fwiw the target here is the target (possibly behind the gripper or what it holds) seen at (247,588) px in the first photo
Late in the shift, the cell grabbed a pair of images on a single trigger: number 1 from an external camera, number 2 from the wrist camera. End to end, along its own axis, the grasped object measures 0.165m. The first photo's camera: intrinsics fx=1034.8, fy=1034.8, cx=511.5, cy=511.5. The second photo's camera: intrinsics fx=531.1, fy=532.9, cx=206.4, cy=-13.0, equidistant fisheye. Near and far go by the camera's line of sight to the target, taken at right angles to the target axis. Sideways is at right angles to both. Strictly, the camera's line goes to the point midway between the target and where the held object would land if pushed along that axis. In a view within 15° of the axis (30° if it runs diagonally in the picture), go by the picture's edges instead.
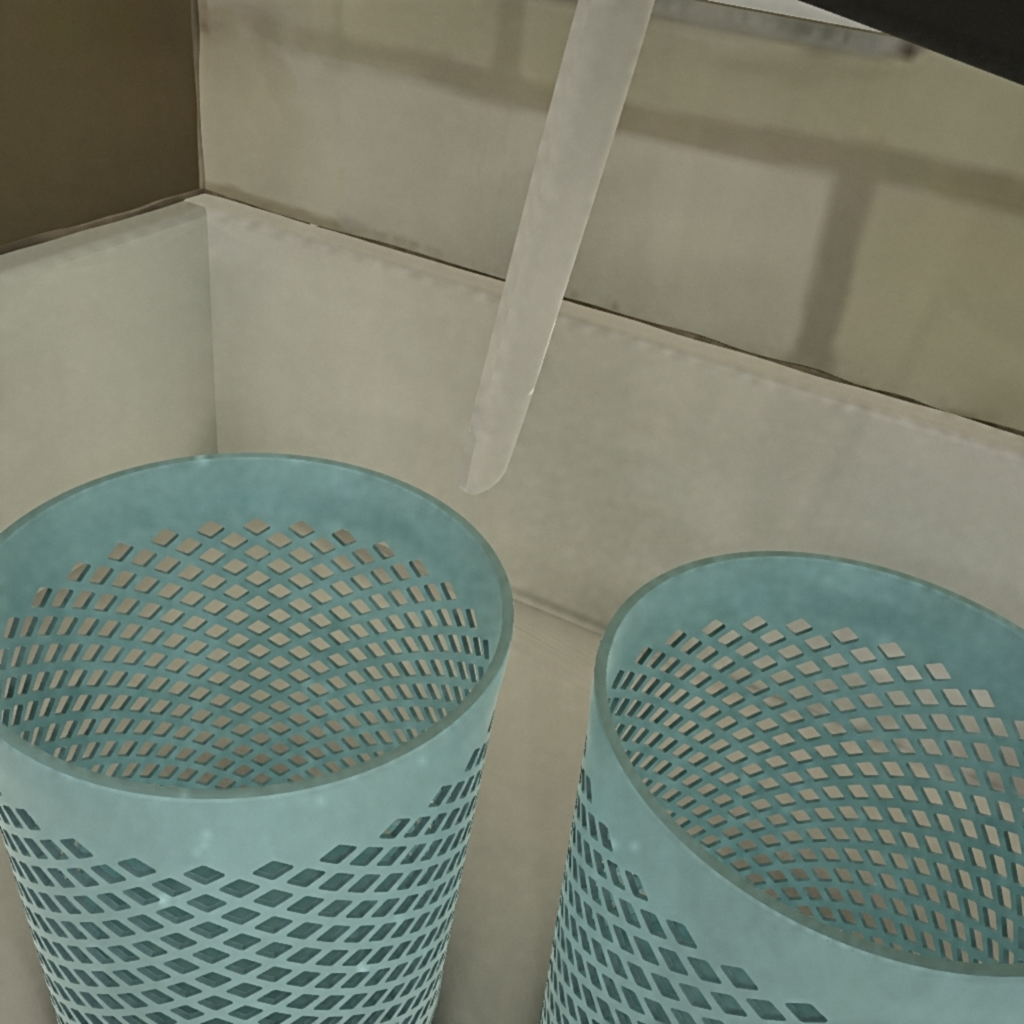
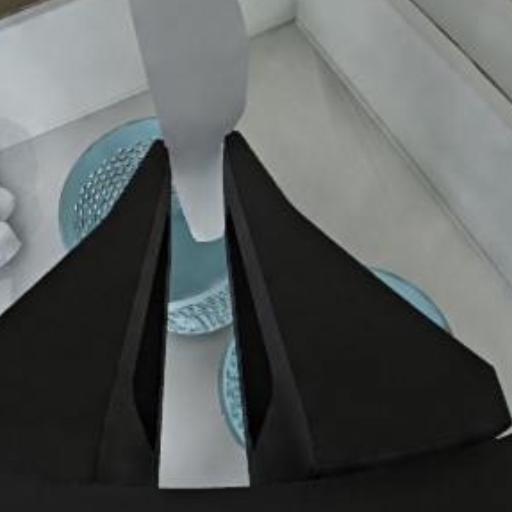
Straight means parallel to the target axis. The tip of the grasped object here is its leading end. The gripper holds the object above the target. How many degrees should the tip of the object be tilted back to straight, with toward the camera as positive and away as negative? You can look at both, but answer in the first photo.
+3°
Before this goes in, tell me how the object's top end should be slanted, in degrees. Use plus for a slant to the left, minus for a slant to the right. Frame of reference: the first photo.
+8°
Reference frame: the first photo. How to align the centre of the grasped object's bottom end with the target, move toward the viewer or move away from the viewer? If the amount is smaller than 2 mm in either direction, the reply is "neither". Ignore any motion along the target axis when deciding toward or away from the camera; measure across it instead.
away
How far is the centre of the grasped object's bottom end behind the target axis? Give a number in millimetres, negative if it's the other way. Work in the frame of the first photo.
-9.2
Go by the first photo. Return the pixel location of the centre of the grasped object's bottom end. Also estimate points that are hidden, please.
[478, 488]
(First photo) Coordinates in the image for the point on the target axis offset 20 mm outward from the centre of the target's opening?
[244, 489]
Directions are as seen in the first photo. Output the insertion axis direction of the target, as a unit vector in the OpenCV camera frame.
[-0.12, 0.83, 0.54]
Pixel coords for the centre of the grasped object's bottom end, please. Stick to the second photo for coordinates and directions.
[209, 238]
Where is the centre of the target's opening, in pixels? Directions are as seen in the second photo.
[157, 202]
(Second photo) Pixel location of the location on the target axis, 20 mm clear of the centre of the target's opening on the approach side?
[147, 183]
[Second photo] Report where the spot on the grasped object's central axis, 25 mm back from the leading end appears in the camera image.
[207, 221]
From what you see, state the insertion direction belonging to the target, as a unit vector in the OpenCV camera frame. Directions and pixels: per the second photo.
[0.11, 0.72, 0.69]
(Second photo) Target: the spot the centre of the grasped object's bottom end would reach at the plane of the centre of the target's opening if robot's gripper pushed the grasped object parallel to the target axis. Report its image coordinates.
[216, 259]
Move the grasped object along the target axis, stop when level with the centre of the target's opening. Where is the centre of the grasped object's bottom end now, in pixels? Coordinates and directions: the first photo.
[462, 628]
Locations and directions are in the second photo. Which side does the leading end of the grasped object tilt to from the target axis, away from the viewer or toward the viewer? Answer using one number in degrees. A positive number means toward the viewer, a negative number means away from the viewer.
-8
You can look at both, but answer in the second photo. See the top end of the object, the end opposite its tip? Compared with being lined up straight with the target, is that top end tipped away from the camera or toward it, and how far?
Toward the camera, 8 degrees.
